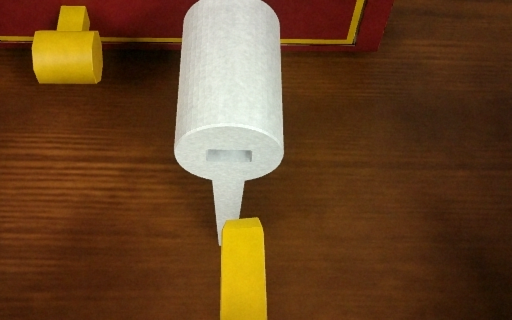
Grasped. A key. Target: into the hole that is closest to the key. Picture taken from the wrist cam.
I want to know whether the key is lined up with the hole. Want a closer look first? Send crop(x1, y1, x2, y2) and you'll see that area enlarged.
crop(40, 20, 340, 320)
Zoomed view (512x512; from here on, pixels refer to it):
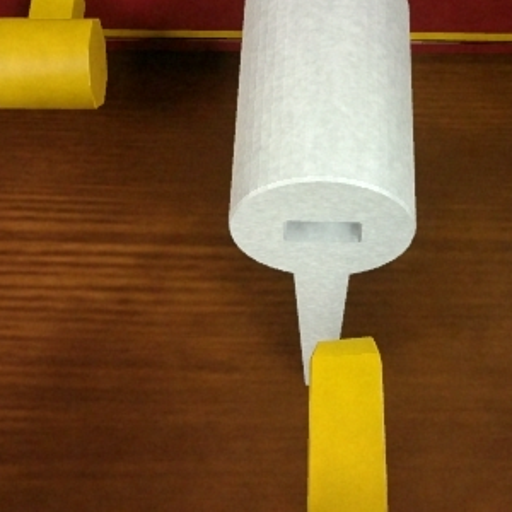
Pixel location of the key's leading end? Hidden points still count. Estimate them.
[345, 341]
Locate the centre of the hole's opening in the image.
[322, 232]
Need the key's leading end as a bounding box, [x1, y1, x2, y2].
[314, 333, 376, 348]
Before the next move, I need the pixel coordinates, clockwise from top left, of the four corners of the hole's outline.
[282, 220], [362, 222], [361, 243], [283, 241]
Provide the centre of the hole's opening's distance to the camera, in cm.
13.6 cm
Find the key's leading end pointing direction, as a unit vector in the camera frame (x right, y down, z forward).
[-0.03, -0.77, 0.64]
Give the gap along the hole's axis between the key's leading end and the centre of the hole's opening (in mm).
19
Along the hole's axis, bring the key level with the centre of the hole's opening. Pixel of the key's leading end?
[346, 202]
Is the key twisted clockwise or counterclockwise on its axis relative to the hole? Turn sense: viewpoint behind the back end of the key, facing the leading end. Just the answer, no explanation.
counterclockwise
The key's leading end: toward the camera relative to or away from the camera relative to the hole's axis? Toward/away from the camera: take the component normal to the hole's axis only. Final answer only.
toward
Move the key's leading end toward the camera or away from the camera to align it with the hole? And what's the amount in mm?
7 mm away
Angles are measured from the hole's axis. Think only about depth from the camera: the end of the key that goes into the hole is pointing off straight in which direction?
Away from the camera
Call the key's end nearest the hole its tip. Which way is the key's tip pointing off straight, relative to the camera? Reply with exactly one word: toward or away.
away
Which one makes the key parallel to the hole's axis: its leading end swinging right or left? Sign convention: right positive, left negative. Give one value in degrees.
1.0
